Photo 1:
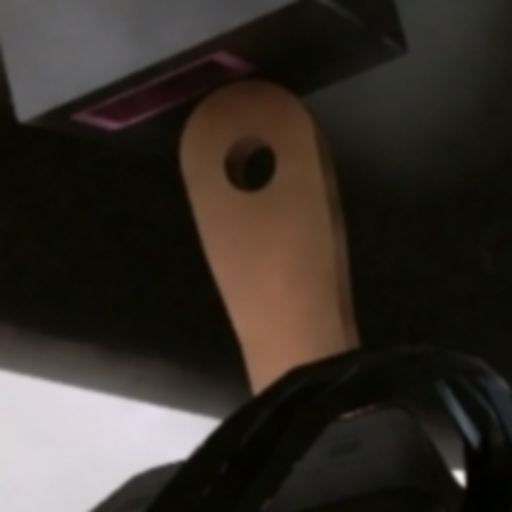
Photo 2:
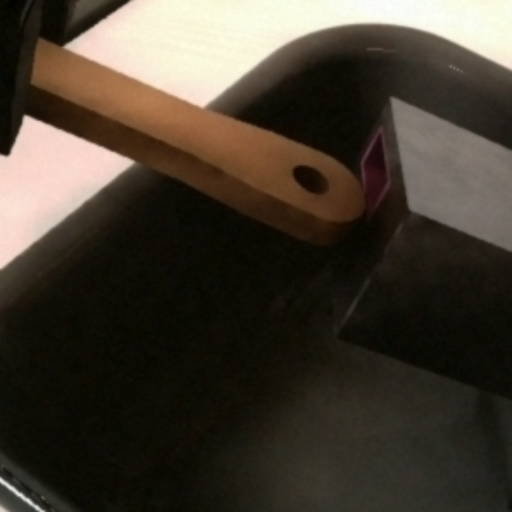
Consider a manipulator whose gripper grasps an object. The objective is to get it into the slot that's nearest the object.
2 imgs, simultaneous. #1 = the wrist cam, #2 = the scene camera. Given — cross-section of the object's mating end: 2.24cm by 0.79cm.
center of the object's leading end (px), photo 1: (239, 89)
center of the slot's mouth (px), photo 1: (164, 93)
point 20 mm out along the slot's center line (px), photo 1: (194, 214)
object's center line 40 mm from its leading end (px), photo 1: (298, 330)
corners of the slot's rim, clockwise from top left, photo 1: (84, 113), (210, 58), (244, 72), (122, 124)
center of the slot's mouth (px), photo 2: (374, 172)
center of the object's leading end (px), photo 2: (358, 214)
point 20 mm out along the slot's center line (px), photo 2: (294, 138)
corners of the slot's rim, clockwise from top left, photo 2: (380, 131), (387, 181), (368, 215), (363, 163)
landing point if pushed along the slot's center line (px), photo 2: (363, 216)
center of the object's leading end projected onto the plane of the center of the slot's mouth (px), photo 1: (237, 81)
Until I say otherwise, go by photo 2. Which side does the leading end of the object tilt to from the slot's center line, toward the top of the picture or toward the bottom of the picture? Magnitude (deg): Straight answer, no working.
down, 1 deg
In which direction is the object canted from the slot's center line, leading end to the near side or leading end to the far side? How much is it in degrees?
far side, 1 deg
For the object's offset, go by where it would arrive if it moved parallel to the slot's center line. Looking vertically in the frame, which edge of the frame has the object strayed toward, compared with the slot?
The bottom edge
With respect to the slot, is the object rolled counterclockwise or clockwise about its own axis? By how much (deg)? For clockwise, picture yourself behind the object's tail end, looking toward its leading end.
clockwise, 10 deg
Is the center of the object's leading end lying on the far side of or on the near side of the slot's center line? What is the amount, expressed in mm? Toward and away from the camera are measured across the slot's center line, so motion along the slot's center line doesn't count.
near side, 5.1 mm
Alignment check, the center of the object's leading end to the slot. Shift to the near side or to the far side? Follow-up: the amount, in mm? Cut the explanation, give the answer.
far side, 5.1 mm
